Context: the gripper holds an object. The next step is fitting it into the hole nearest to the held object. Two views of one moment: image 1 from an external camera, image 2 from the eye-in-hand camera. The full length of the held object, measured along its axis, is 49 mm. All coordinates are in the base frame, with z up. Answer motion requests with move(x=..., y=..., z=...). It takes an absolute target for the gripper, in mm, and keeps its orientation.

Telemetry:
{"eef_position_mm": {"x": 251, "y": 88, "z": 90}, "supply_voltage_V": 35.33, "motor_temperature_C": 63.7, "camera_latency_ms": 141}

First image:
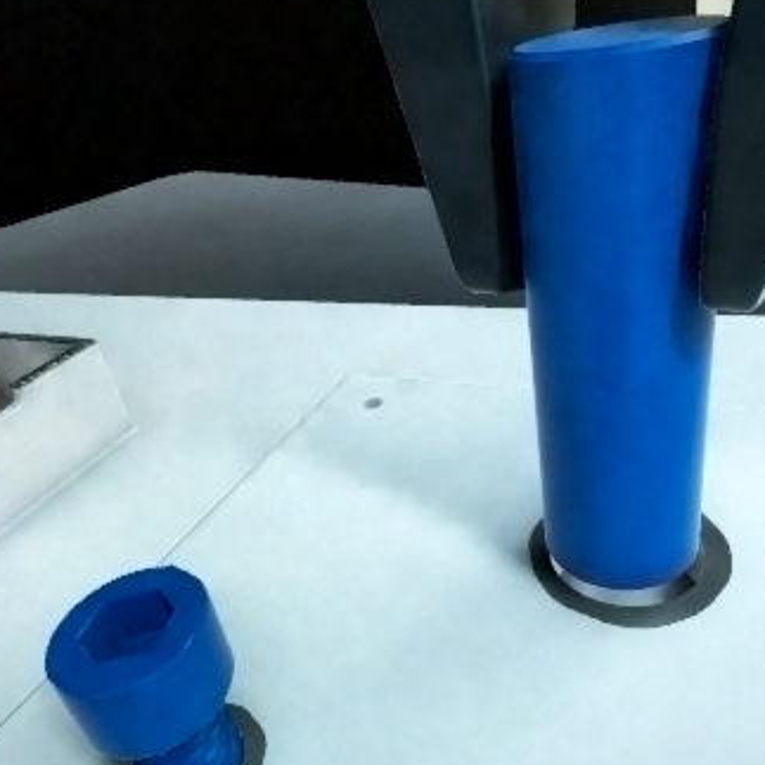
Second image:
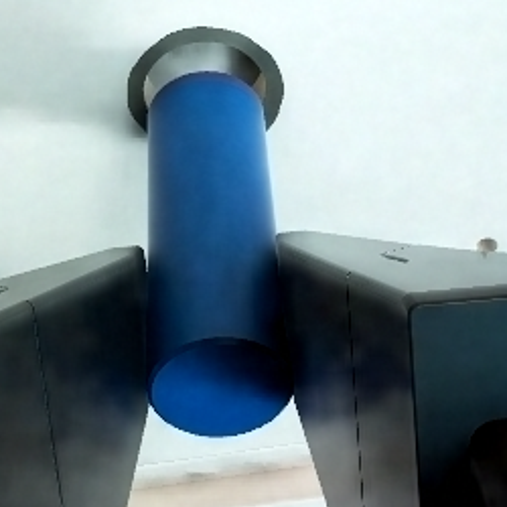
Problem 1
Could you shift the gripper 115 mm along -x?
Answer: move(x=136, y=88, z=90)
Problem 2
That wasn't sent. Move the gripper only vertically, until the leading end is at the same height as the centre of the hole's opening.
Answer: move(x=251, y=88, z=87)
